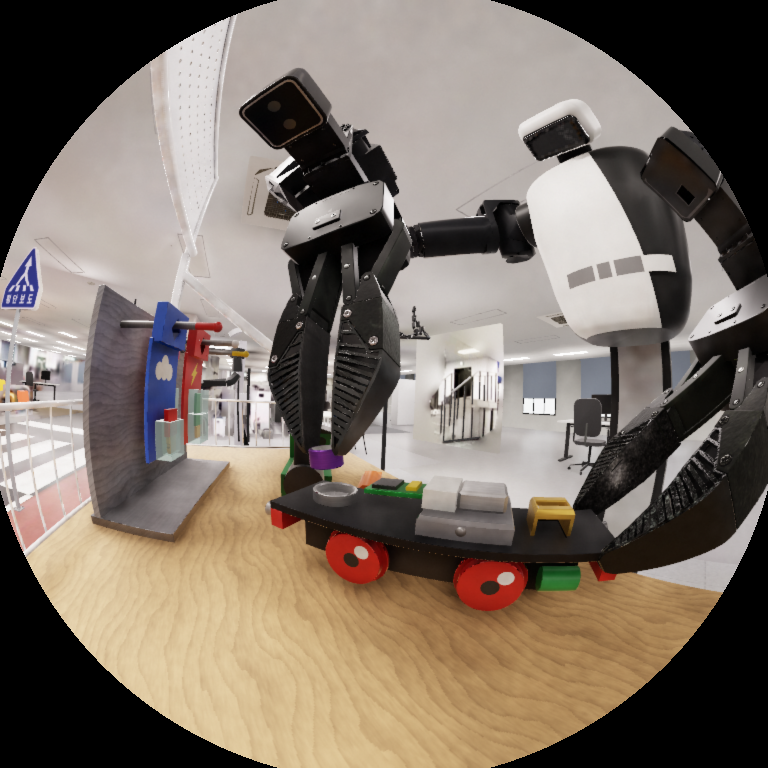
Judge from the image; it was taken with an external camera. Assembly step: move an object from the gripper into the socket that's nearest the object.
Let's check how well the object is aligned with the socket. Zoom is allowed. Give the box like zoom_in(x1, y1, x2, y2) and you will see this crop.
zoom_in(270, 430, 370, 530)
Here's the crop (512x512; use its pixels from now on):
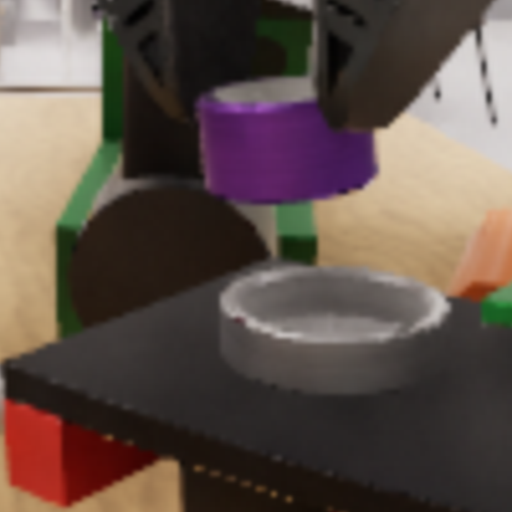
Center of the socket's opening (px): (334, 300)
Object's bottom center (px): (292, 184)
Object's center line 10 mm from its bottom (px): (283, 89)
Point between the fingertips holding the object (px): (279, 125)
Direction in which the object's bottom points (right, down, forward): [0.08, 1.00, -0.05]
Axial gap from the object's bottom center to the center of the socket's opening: 10.8 mm
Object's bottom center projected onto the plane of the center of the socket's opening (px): (292, 282)
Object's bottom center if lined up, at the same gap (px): (336, 199)
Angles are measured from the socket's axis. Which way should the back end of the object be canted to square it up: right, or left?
It should be canted right.
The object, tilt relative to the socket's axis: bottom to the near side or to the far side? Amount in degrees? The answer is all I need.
Near side, 1°
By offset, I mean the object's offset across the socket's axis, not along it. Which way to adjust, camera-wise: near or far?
Near.
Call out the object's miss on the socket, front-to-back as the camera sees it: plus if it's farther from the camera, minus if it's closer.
+5.4 mm
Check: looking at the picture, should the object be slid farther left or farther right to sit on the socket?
Farther right
